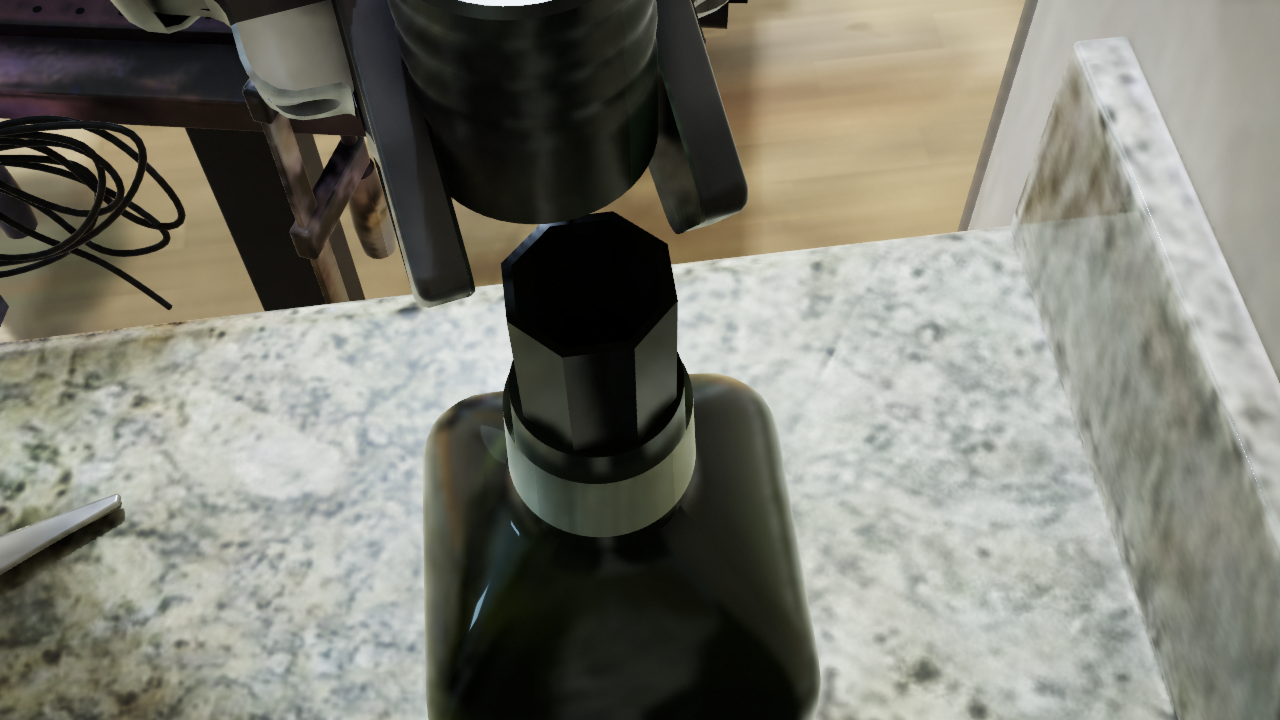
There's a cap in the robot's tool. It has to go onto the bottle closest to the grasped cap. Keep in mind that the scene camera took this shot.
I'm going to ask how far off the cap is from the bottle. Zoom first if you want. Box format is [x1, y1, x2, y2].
[310, 0, 870, 560]
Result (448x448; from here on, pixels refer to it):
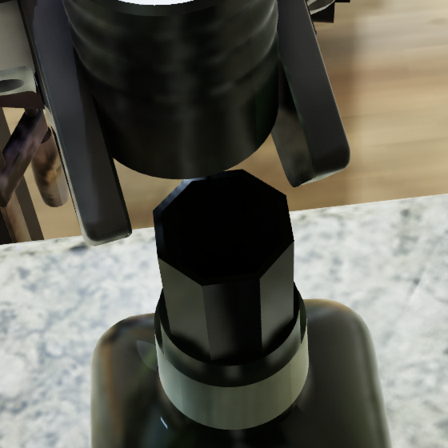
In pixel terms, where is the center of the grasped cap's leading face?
(183, 103)
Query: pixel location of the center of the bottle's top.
(222, 225)
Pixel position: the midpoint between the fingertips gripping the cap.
(216, 206)
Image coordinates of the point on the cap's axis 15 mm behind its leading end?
(175, 37)
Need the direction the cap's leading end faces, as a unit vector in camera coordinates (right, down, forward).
[0.02, 0.52, 0.85]
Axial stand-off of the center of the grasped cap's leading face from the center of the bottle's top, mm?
21 mm
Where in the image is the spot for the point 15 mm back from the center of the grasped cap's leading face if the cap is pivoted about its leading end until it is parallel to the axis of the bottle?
(176, 36)
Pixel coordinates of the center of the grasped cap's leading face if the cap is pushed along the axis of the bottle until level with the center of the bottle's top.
(193, 182)
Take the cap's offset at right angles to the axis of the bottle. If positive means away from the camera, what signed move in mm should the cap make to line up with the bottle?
-10 mm
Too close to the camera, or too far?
Too far.
